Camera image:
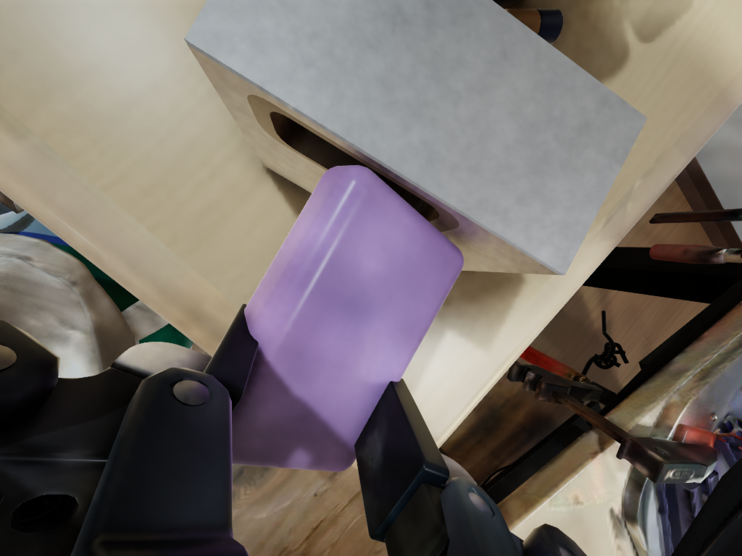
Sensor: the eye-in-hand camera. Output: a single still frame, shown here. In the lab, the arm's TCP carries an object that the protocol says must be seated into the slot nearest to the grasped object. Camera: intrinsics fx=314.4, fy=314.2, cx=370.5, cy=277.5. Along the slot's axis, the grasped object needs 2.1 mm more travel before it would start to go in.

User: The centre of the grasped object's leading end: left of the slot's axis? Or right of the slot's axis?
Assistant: Right
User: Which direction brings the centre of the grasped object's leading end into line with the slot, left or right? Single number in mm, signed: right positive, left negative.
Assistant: -18
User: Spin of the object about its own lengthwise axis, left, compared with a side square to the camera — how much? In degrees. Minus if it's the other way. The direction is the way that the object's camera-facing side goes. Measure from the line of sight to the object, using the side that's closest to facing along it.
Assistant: -35.8
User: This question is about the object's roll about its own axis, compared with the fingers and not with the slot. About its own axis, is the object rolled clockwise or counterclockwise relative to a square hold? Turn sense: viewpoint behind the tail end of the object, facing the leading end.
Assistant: Clockwise
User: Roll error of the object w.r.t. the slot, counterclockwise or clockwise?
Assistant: Clockwise
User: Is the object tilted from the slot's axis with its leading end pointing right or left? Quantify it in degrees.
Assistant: 1.0 degrees right
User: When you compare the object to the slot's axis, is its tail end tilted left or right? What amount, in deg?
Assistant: 1.0 degrees left
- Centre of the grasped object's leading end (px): (407, 210)
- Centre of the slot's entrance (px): (356, 174)
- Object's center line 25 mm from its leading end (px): (364, 286)
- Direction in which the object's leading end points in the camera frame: [0.50, -0.87, 0.03]
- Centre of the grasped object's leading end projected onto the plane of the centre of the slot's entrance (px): (411, 204)
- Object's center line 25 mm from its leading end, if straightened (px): (365, 287)
